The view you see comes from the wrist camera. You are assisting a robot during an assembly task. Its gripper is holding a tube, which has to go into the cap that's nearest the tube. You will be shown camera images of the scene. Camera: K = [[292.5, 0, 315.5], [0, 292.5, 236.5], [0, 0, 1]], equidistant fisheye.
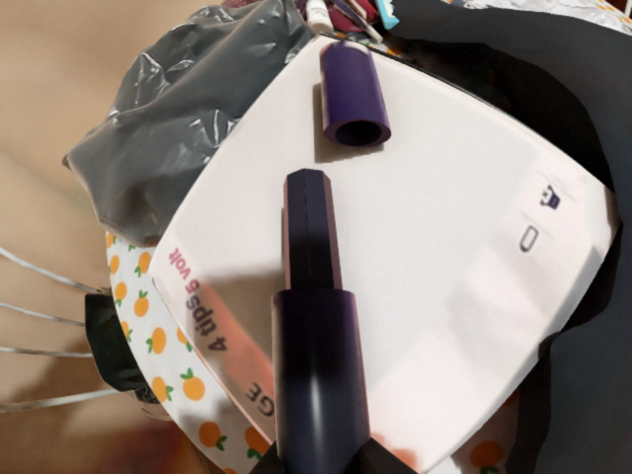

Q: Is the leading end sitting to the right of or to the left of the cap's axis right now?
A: Left
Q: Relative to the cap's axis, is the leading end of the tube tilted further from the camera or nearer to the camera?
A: Further
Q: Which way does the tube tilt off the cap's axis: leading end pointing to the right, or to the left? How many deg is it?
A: 2.4° left
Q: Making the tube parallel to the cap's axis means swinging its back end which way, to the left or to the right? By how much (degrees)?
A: 2.4° left
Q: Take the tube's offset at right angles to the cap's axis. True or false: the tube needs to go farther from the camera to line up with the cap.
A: False
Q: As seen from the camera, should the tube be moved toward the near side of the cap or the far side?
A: near
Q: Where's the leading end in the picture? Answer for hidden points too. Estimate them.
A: (306, 182)
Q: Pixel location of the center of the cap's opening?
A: (358, 133)
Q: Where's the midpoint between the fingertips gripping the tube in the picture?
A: (319, 452)
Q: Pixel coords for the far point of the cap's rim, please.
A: (357, 146)
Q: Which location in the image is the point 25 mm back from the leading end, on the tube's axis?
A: (312, 263)
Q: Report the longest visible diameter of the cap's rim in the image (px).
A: 47
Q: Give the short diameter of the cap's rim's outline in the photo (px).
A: 25
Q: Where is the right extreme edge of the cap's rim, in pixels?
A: (381, 132)
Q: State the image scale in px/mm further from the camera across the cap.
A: 1.8
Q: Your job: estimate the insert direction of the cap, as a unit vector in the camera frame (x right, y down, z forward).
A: [-0.05, -0.97, 0.23]
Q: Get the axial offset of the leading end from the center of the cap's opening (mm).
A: 14.2
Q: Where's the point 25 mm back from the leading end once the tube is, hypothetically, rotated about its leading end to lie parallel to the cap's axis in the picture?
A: (310, 268)
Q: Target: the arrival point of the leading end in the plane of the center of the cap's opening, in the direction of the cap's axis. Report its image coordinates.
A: (305, 141)
